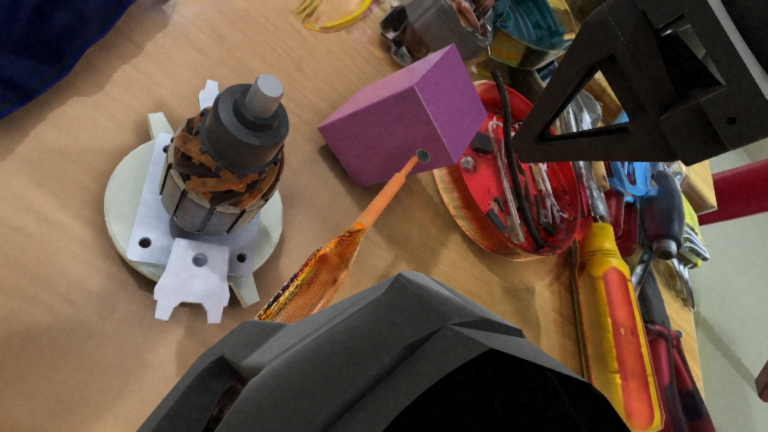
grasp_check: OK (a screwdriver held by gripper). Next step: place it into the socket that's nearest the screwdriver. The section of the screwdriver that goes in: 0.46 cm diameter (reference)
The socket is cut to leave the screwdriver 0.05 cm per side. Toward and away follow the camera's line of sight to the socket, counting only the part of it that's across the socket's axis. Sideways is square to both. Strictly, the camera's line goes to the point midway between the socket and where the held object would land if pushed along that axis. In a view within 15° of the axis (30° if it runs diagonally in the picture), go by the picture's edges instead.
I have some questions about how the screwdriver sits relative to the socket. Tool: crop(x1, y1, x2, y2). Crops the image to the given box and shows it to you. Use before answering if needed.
crop(360, 130, 460, 230)
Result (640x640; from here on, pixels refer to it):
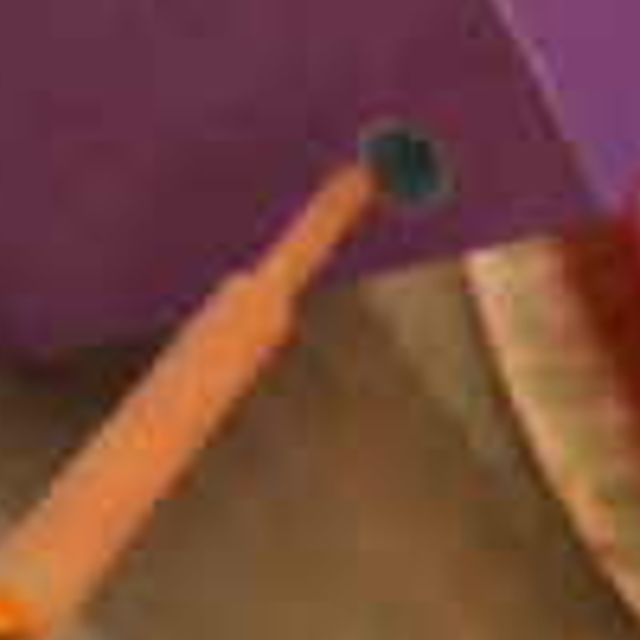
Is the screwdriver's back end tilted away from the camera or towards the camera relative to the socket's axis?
Towards
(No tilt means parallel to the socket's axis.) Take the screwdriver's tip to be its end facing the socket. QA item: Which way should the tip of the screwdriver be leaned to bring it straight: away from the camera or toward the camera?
The tip should be leaned 3° toward the camera.
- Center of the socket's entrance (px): (402, 167)
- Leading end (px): (364, 170)
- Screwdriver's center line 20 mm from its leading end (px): (214, 357)
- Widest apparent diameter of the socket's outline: 93 px
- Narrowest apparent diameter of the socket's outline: 69 px
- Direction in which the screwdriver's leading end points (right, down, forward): [0.46, -0.61, 0.64]
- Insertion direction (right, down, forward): [0.47, -0.64, 0.60]
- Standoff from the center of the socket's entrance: 2.3 mm
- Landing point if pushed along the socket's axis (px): (380, 149)
